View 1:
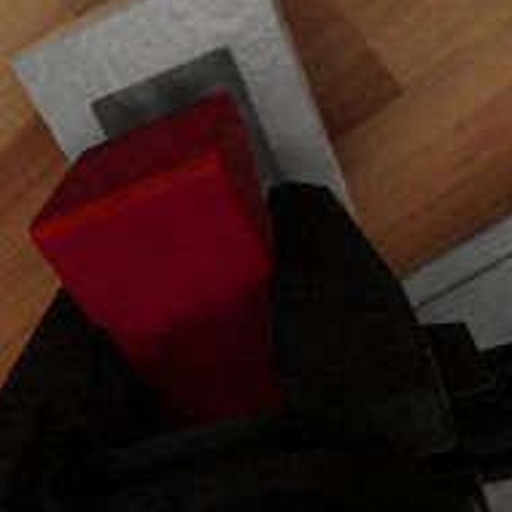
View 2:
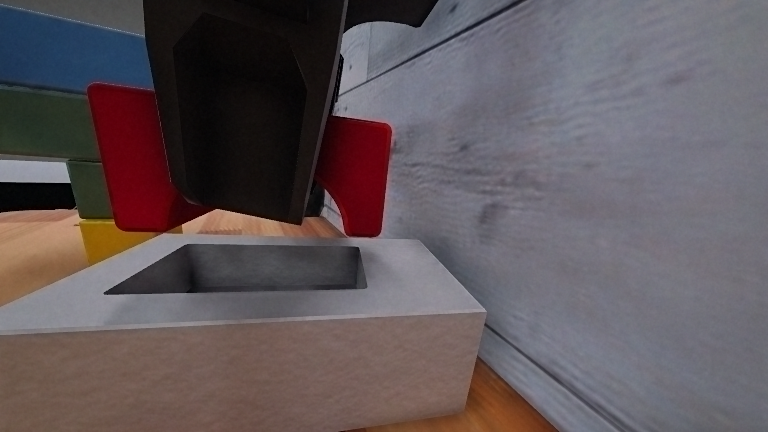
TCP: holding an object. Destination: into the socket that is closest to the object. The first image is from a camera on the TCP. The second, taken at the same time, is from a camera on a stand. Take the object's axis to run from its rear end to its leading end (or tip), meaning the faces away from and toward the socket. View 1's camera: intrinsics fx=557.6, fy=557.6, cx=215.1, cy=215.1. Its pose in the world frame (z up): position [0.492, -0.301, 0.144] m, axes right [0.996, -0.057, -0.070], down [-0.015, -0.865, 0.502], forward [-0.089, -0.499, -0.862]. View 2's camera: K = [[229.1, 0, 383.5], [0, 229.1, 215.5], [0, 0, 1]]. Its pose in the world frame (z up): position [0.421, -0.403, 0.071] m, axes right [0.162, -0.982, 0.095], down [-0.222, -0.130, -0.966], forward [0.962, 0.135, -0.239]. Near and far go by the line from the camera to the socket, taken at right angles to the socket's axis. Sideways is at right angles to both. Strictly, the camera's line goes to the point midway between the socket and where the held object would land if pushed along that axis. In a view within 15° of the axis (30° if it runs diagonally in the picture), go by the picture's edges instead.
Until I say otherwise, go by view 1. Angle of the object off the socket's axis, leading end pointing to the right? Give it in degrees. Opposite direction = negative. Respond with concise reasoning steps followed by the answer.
Leading end at (221, 245)
20 mm back along its center line: (215, 310)
If it were straight, that would be at (213, 310)
The difference has a component of 1.2 px to the right
At about 5.89 px/mm, that's 1.2 / 5.89 = 0.2 mm
Its rear end leans asin(0.2 / 20) = 1° that way, so its leading end points to the left
Answer: -1
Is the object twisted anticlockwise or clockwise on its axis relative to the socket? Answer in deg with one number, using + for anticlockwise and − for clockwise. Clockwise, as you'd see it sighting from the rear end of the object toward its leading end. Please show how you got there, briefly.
Across its leading end, its midline runs from (156, 268) to (290, 220)
Matched to the socket, that would run from (155, 267) to (291, 222)
So it's rolled about 1° anticlockwise
Answer: 1
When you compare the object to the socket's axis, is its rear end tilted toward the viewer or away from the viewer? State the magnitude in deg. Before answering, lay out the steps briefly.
If it were straight, the object would be seen about 33° from end-on
It's seen about 33° from end-on
Its rear end leans 33 - 33 = 0°
Answer: 0°
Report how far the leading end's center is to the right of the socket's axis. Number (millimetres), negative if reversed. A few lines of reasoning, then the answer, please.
Leading end at (221, 245), socket at (216, 200)
Gap along the axis ≈ 14.1 mm
Pushed straight in, it lands at (224, 210)
Its miss has a component of 9.4 px to the right
Scale that way ≈ 4.52 px/mm
Offset = 9.4 / 4.52 = 2.1 mm
Answer: 2.1
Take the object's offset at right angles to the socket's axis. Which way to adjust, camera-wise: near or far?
Near.
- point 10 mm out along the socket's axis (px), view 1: (213, 223)
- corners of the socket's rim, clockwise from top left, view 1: (88, 103), (227, 43), (327, 283), (208, 318)
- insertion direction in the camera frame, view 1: [0.07, -0.50, 0.86]
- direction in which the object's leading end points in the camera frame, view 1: [0.06, -0.50, 0.86]
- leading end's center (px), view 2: (277, 220)
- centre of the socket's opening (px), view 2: (267, 263)
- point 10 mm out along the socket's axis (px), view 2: (266, 233)
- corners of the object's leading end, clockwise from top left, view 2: (113, 233), (193, 205), (366, 213), (381, 238)
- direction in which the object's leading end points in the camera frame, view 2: [-0.10, 0.97, 0.23]
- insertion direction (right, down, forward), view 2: [-0.10, 0.97, 0.24]
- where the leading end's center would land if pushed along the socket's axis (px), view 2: (278, 262)
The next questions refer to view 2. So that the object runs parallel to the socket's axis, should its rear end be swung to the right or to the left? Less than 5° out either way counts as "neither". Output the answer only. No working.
neither
